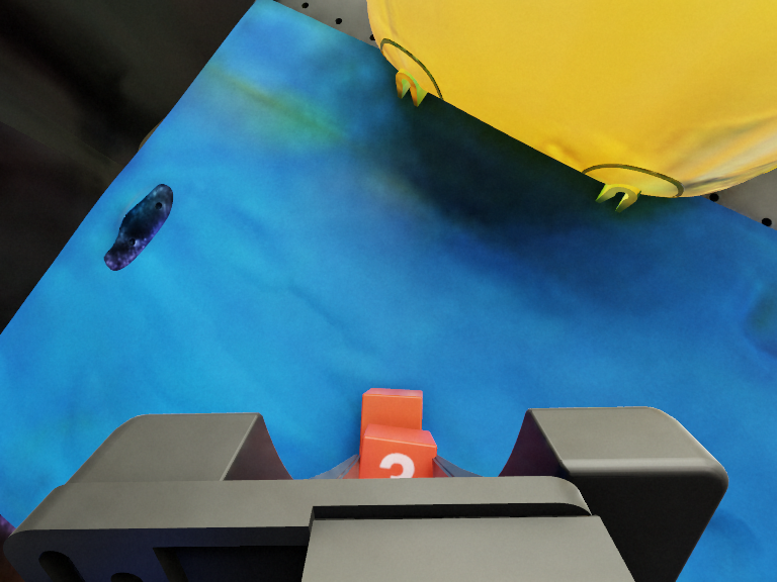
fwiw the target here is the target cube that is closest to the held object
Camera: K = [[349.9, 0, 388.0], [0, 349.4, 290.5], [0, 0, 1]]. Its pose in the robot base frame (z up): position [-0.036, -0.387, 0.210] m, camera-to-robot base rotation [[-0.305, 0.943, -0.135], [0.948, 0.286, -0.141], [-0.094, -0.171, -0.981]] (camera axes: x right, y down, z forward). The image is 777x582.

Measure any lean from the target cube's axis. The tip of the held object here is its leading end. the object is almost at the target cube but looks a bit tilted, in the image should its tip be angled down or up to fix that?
its tip should be angled up.

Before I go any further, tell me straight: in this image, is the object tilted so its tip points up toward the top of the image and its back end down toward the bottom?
No

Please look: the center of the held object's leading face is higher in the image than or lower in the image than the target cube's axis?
Lower

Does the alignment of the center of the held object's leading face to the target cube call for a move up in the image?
Yes
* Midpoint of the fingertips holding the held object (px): (392, 462)
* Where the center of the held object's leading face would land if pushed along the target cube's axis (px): (395, 458)

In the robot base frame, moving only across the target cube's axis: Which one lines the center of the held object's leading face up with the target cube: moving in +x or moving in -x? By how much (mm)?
-x, 12.9 mm

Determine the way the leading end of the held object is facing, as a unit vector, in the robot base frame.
[0.05, -0.07, -1.00]

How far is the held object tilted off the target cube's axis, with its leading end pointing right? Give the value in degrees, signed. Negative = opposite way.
-4.5

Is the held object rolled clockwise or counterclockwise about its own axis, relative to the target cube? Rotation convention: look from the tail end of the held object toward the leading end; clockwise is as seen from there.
Clockwise
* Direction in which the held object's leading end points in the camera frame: [0.02, 0.20, 0.98]

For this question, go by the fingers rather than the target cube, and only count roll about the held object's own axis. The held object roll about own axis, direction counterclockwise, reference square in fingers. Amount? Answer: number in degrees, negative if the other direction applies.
-7.8
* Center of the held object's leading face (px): (395, 460)

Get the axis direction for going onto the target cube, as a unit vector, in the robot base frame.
[0.00, 0.00, -1.00]

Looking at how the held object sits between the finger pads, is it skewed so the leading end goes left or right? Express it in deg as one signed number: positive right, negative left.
0.1
